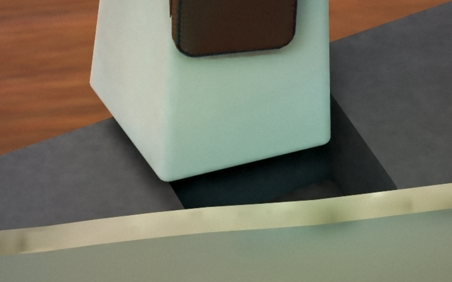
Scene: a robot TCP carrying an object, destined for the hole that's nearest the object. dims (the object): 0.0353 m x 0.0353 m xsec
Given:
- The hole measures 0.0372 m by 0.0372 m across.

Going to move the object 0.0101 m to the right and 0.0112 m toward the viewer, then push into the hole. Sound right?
Not yet. Swing the object's rear end 9 degrees to the left and 5 degrees toward the viewer, pivoting on its lower end. Roll it 3 degrees clockwise, as seen from its rear end. Then make that move, and slide it straight in.

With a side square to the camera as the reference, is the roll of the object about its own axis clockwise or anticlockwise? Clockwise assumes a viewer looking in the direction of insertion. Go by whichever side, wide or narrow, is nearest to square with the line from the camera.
Anticlockwise

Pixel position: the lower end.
(208, 115)

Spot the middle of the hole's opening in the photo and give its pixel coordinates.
(269, 165)

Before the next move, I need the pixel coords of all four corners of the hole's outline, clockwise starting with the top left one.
(142, 139), (320, 78), (400, 191), (214, 258)

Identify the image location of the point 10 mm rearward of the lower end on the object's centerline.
(210, 71)

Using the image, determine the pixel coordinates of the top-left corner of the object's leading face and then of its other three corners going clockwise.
(86, 85), (251, 48), (333, 145), (162, 186)

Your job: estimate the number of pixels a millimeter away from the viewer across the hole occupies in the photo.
3.5

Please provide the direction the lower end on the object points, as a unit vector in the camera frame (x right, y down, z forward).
[-0.05, 0.81, 0.58]

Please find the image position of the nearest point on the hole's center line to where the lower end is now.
(266, 146)

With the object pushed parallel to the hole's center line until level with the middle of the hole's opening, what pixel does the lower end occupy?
(211, 134)

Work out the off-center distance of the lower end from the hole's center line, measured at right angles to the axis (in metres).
0.0151 m
